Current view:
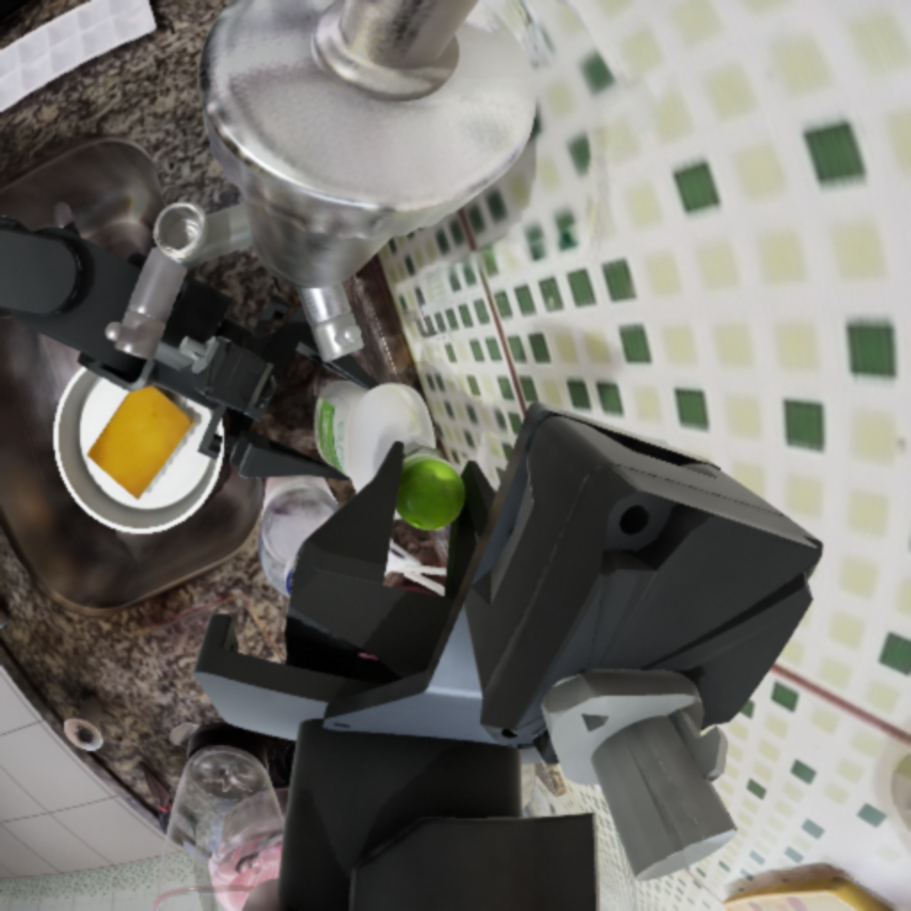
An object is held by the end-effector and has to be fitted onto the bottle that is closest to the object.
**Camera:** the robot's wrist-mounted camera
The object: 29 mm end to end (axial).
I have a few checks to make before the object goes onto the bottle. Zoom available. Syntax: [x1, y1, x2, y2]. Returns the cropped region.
[340, 400, 520, 580]
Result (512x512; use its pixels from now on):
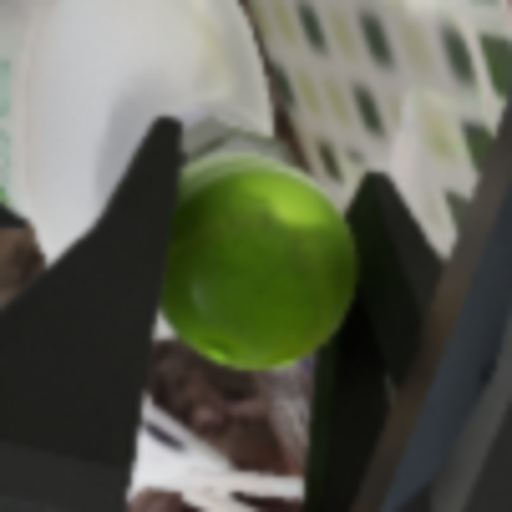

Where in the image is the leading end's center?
(234, 245)

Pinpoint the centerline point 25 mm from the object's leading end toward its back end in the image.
(259, 273)

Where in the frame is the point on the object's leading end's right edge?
(327, 239)

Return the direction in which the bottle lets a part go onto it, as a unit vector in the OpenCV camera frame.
[-0.39, -0.17, 0.91]

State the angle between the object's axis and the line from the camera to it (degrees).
10.1°

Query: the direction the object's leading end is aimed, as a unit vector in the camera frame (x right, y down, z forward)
[-0.19, -0.07, 0.98]

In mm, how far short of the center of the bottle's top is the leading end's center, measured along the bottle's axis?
12 mm

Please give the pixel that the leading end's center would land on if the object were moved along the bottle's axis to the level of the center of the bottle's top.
(209, 228)

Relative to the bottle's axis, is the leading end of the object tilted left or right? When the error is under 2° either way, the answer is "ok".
Right

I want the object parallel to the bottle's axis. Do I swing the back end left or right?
Right

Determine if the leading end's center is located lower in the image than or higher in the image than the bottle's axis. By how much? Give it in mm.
Lower, 4 mm

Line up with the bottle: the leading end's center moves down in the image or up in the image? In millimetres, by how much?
Up, 4 mm

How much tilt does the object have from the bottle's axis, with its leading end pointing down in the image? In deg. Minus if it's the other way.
6.4

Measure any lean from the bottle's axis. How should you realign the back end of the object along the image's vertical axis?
Tilt it down

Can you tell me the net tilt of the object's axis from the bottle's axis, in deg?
13.5°
